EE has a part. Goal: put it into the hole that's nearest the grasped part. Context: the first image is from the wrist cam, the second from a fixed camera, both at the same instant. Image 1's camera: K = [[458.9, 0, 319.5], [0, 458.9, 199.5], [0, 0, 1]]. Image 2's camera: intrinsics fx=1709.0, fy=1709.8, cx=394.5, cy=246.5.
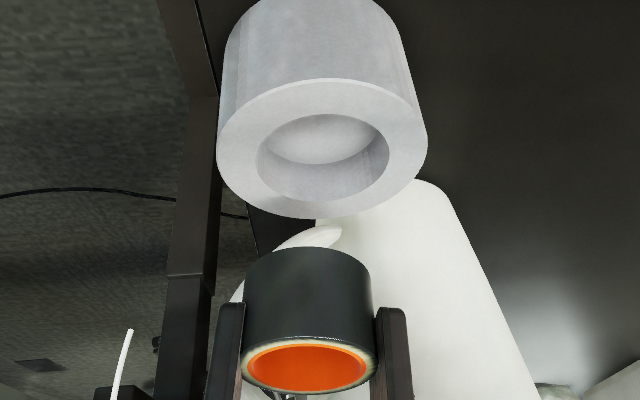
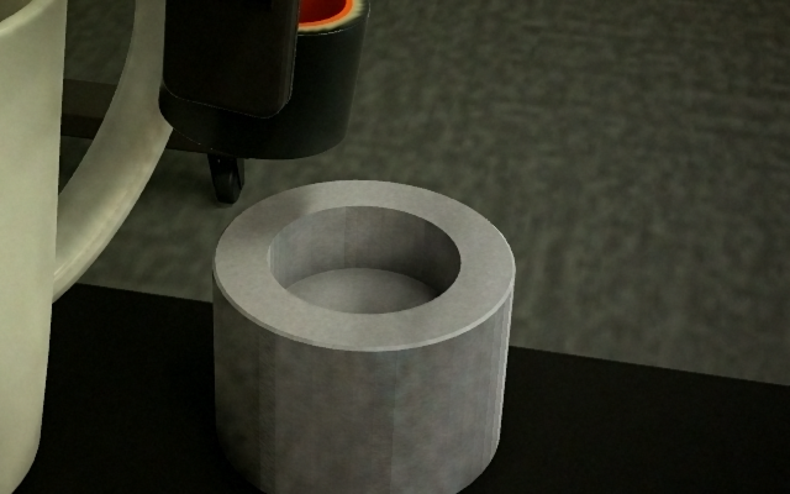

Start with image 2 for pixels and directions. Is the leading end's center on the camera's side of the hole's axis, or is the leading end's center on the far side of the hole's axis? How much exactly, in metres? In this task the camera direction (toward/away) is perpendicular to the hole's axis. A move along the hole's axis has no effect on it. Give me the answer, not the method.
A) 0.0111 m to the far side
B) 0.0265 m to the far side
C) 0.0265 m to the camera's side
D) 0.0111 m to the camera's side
A
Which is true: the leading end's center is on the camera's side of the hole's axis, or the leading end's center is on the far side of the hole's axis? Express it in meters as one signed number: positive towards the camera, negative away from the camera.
-0.0111
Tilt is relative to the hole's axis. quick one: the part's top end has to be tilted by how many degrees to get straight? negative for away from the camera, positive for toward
+1.7°
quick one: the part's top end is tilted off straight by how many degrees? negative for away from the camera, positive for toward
-1.7°
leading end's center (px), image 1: [307, 283]
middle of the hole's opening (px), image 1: [322, 162]
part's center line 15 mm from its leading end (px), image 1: [307, 331]
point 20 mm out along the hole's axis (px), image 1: [328, 223]
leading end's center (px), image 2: [254, 112]
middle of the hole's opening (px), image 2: [364, 257]
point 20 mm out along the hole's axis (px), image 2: [367, 167]
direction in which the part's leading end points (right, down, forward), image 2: [-0.17, 0.84, 0.52]
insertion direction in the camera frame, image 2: [-0.04, 0.83, 0.55]
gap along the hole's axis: 0.0249 m
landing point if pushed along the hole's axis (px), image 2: [254, 224]
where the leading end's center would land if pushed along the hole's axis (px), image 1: [304, 211]
